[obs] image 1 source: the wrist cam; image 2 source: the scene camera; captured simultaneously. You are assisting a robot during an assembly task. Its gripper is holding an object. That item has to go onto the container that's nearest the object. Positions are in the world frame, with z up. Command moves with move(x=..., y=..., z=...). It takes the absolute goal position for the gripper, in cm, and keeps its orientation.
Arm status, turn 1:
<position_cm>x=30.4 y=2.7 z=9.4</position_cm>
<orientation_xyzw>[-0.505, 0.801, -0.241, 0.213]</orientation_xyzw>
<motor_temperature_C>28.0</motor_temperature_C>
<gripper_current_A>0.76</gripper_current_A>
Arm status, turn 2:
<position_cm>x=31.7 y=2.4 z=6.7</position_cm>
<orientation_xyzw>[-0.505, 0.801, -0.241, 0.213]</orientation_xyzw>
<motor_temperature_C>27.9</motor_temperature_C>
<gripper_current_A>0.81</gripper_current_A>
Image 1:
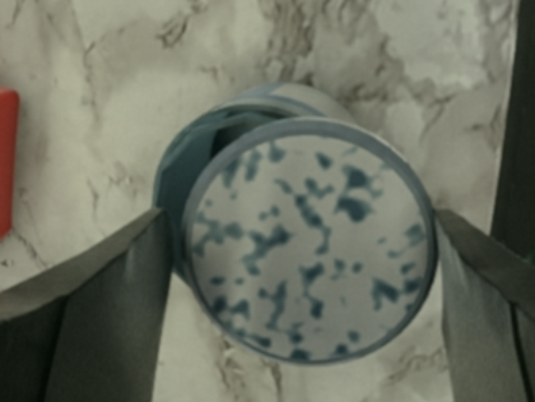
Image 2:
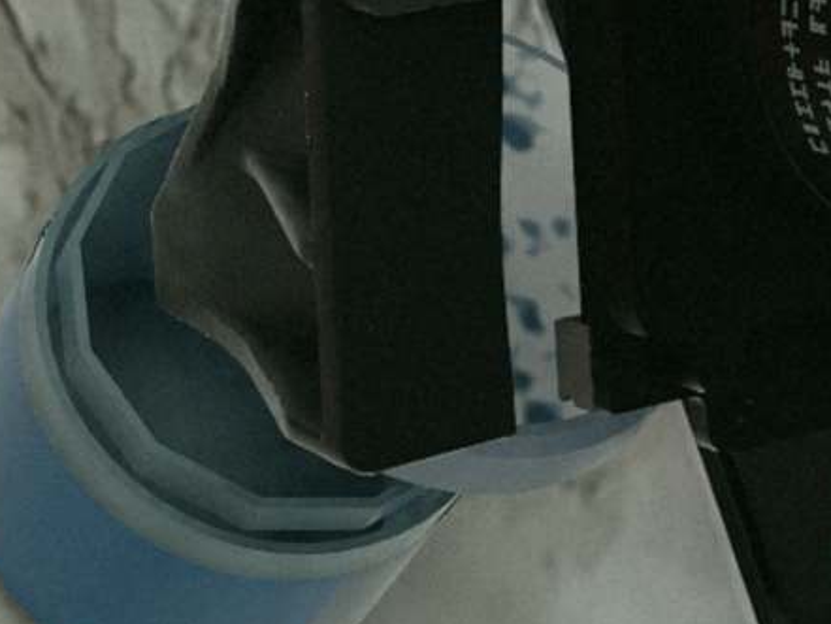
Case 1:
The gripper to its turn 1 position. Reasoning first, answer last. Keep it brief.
Now at x=31.7 y=2.4 z=6.7
Move by x=-1.3 y=0.3 z=2.7
x: 31.7 - 1.3 = 30.4
y: 2.4 + 0.3 = 2.7
z: 6.7 + 2.7 = 9.4
Final answer: move(x=30.4, y=2.7, z=9.4)
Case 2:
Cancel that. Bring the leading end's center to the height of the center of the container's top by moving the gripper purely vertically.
move(x=31.7, y=2.4, z=6.2)
